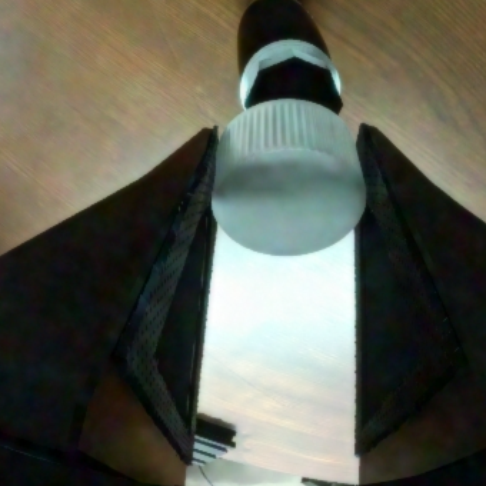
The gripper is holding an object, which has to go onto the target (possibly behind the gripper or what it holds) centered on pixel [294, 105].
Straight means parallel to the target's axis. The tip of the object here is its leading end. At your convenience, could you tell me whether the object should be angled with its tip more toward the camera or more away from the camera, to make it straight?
Away

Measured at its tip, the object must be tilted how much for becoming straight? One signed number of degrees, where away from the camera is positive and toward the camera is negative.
+14°

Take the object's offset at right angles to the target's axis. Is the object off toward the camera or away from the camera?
away from the camera

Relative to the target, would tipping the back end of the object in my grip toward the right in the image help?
Yes

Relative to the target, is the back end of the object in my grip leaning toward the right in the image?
No

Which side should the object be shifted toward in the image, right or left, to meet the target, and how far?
Right, 4.0 mm

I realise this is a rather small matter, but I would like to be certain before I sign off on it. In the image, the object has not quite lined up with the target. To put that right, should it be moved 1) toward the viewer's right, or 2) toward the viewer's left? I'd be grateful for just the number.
1
